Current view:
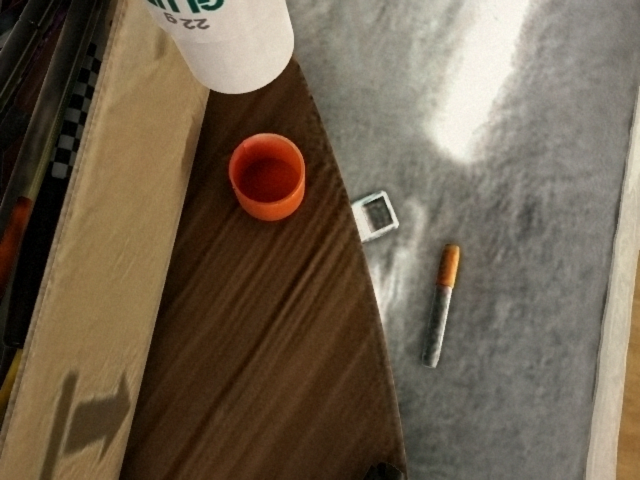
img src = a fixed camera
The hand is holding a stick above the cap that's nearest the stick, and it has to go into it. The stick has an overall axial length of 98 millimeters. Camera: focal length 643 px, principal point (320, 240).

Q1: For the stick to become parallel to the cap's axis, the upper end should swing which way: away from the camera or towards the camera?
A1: towards
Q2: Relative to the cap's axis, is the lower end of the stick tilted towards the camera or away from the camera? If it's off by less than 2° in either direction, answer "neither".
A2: towards
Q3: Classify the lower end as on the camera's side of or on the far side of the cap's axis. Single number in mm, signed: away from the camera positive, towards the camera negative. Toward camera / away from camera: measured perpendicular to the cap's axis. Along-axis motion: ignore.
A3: +0.2
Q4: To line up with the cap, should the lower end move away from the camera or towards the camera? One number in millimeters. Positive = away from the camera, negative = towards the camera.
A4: -0.2
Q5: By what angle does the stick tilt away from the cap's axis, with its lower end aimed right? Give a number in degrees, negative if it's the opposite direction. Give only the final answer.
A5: +6.4
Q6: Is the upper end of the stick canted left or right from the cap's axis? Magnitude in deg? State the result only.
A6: left, 6.4°
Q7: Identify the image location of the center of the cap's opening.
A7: (266, 169)
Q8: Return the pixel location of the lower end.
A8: (239, 45)
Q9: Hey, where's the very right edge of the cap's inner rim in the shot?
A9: (300, 162)
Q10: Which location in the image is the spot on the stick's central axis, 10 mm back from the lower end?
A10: (227, 15)
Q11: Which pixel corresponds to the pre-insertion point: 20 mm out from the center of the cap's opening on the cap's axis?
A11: (262, 149)
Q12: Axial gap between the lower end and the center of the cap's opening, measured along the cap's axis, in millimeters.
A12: 86.8 mm
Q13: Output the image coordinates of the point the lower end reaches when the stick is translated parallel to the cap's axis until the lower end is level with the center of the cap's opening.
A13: (265, 168)
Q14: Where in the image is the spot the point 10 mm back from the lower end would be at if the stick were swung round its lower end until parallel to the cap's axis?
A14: (234, 21)
